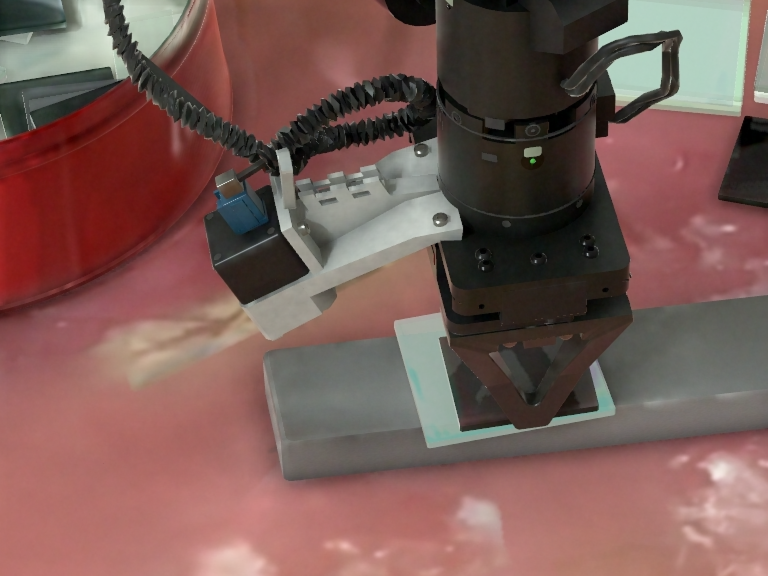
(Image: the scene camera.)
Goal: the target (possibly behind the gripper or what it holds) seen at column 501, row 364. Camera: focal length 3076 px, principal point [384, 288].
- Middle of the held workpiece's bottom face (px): [519, 376]
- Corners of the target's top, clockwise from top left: [389, 320], [571, 288], [617, 410], [427, 443]
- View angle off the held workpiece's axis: 44°
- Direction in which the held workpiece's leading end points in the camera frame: [0.03, 0.72, 0.69]
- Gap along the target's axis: 0.24 cm
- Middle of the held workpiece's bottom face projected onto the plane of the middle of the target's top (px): [519, 380]

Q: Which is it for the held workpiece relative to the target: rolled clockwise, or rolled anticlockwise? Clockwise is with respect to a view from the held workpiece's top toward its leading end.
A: Clockwise

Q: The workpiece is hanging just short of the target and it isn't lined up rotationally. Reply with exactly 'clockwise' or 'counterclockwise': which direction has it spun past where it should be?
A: clockwise

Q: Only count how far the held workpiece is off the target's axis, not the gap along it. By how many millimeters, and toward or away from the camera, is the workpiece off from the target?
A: 8.9 mm toward the camera.
